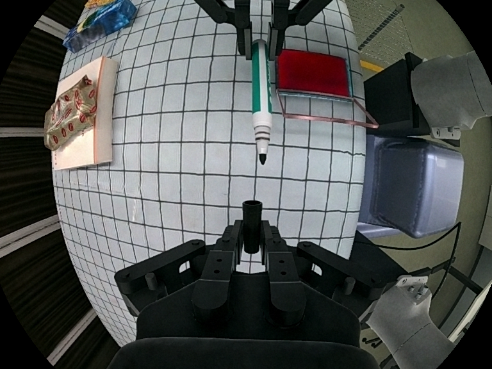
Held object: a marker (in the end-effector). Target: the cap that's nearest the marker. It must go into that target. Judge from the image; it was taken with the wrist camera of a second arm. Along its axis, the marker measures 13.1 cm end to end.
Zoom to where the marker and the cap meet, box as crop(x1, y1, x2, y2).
crop(200, 100, 330, 230)
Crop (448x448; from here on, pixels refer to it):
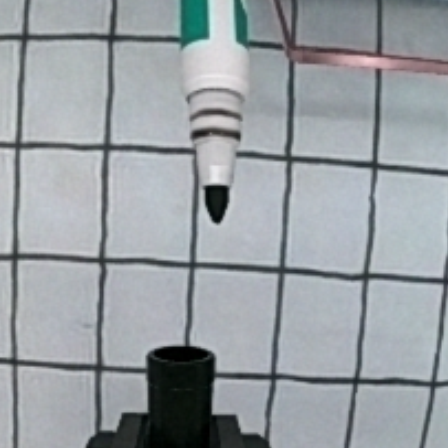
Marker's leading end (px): [216, 223]
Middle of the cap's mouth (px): [180, 353]
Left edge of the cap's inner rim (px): [153, 353]
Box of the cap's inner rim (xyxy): [153, 346, 208, 361]
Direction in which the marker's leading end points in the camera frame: [-0.01, 0.99, -0.11]
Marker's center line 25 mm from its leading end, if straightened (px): [217, 108]
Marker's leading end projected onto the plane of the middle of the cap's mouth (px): [214, 358]
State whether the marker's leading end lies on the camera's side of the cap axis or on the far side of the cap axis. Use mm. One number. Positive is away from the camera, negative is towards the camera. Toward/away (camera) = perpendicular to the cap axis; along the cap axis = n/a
-3
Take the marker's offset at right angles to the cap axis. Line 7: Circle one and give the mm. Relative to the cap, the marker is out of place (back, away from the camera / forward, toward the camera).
Forward, toward the camera, 3 mm
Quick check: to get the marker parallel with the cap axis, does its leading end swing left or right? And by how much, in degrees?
1 deg left
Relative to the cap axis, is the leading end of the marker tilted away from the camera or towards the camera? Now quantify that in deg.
16 deg towards
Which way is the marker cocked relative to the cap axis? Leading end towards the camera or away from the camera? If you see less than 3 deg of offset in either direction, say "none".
Towards
